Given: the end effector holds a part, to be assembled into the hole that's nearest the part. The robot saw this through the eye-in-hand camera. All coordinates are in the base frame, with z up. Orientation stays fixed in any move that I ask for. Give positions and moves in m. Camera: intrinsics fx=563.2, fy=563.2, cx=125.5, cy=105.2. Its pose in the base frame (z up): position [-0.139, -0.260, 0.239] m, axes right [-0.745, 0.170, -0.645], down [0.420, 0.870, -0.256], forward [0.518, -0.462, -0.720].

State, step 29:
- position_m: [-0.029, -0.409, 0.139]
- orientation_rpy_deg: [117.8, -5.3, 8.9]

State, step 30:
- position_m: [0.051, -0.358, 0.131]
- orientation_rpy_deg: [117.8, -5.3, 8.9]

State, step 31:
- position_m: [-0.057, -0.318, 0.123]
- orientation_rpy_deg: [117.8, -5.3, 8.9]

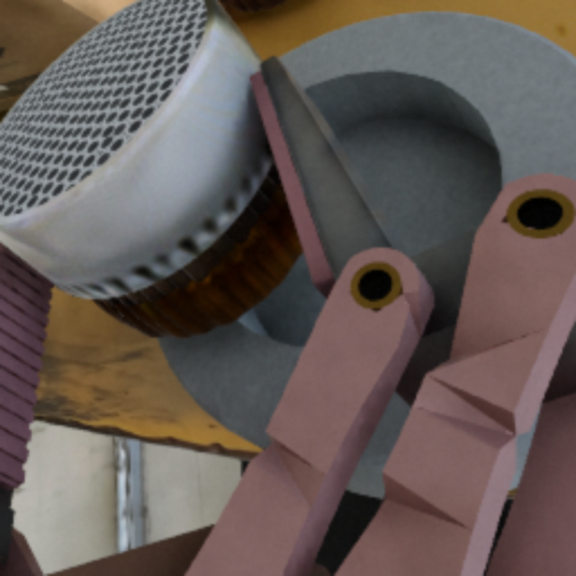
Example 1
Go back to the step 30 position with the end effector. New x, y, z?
[0.051, -0.358, 0.131]

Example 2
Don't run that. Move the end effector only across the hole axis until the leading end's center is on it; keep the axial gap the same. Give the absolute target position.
[-0.093, -0.317, 0.124]
